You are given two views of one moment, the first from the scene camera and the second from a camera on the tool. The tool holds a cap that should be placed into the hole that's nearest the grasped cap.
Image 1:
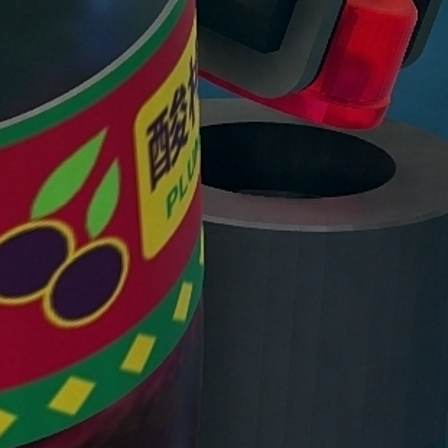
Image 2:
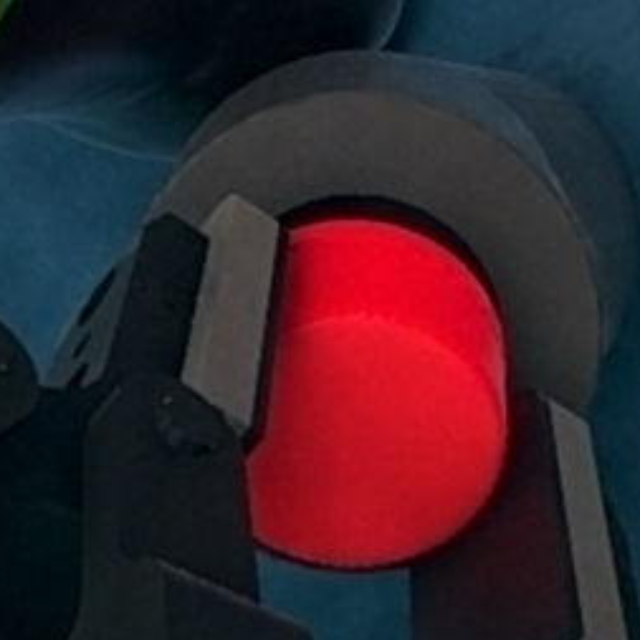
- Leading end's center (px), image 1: (271, 81)
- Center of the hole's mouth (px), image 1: (277, 158)
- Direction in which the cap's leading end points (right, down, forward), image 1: [-0.35, 0.89, 0.28]
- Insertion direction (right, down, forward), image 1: [-0.08, 0.94, 0.34]
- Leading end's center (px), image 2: (354, 349)
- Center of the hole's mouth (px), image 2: (359, 335)
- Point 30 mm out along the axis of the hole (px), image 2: (355, 428)
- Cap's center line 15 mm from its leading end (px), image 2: (349, 436)
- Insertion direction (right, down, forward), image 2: [-0.01, -0.04, 1.00]
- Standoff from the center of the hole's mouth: 11 mm
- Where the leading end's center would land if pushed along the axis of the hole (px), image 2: (356, 319)
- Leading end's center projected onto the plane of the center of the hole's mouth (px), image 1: (265, 159)

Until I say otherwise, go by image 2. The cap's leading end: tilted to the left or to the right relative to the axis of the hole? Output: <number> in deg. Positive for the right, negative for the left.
0

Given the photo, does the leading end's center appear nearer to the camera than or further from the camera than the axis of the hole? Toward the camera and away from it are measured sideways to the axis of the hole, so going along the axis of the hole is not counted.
Nearer

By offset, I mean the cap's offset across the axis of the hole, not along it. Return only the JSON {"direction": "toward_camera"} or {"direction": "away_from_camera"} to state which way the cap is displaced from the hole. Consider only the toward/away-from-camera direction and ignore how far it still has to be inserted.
{"direction": "toward_camera"}

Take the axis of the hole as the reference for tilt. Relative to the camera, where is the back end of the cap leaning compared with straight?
Away from the camera

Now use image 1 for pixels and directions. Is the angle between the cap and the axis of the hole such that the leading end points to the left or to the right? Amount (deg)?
Left, 16°

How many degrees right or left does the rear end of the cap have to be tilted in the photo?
16° left.

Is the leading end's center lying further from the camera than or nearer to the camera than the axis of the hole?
Nearer

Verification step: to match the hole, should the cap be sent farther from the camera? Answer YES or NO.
YES
